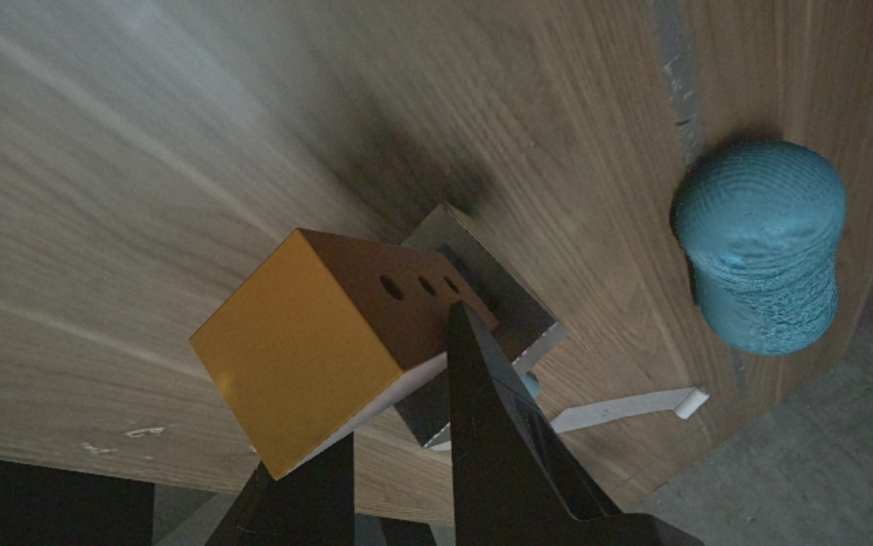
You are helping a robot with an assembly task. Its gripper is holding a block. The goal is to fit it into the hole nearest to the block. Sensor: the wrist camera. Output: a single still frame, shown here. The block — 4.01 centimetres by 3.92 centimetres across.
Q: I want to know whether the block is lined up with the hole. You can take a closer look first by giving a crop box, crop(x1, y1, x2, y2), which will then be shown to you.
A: crop(90, 86, 550, 546)
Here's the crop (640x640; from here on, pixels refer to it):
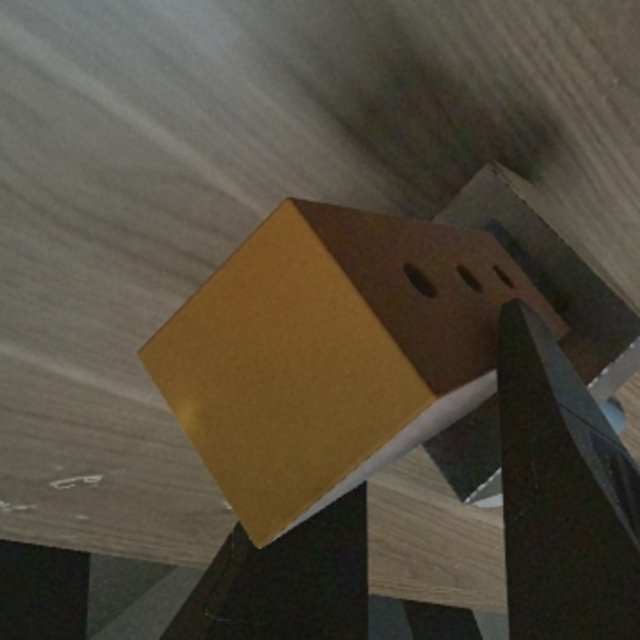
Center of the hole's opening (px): (487, 301)
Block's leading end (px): (482, 320)
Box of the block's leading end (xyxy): [402, 231, 571, 409]
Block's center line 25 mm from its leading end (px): (454, 328)
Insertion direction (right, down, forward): [0.39, 0.22, 0.90]
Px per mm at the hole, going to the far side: 2.8
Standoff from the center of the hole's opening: 7 mm
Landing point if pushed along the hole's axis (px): (490, 323)
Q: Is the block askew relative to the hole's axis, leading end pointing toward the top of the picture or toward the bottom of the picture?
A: Up
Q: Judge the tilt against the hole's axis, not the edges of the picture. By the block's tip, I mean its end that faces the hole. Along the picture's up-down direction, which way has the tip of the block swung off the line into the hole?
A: Upward
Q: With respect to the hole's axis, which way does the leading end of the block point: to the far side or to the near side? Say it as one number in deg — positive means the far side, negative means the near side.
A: 8
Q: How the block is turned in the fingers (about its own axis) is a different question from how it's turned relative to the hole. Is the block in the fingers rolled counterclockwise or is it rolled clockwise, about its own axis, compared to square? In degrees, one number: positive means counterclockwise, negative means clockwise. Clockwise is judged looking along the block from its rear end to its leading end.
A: 15
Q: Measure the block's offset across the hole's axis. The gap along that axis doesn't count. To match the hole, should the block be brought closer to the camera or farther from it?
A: Farther
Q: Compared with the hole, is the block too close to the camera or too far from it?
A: Too close
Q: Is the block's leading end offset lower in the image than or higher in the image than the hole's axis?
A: Lower
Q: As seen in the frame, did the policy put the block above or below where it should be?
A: Below
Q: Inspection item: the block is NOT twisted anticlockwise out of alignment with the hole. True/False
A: True
